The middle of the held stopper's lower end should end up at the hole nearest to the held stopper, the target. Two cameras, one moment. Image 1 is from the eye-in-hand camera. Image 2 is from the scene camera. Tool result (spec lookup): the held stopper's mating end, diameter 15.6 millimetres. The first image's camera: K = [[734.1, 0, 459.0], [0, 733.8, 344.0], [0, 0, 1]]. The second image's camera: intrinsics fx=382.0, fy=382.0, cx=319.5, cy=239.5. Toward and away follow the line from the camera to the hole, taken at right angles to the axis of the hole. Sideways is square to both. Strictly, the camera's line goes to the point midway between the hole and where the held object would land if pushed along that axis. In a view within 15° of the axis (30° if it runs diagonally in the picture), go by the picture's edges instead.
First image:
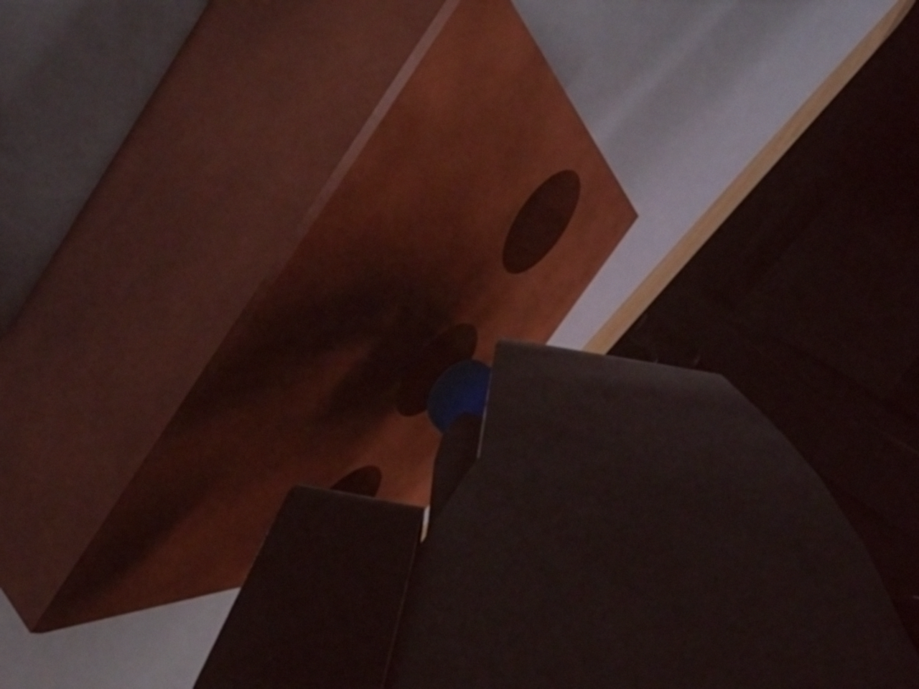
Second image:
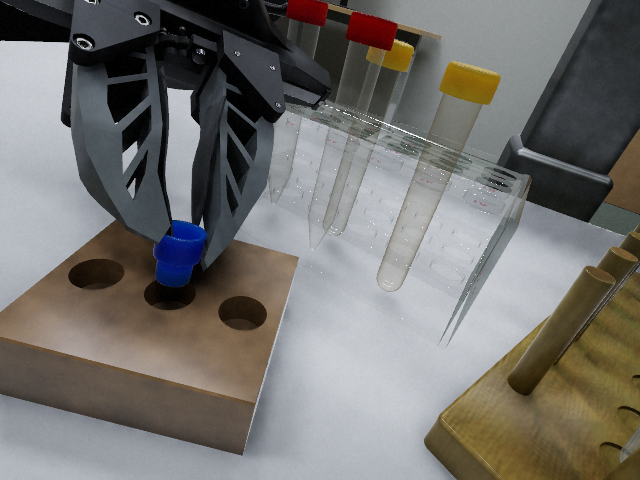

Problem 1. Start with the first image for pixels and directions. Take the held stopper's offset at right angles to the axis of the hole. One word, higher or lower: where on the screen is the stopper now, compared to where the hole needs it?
lower

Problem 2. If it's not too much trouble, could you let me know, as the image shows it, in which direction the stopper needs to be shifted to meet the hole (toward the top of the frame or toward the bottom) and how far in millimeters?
Toward the top of the frame, 0.7 mm

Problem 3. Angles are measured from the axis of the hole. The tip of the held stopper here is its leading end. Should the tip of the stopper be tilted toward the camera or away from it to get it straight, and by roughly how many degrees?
Toward the camera, 11°

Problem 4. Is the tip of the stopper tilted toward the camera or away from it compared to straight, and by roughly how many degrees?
Away from the camera, 11°

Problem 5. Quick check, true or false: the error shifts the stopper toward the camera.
True

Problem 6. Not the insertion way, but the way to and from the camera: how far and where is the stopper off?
1.6 mm too close to the camera

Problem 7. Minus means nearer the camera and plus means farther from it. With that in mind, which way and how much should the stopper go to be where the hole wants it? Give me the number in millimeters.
+1.6 mm
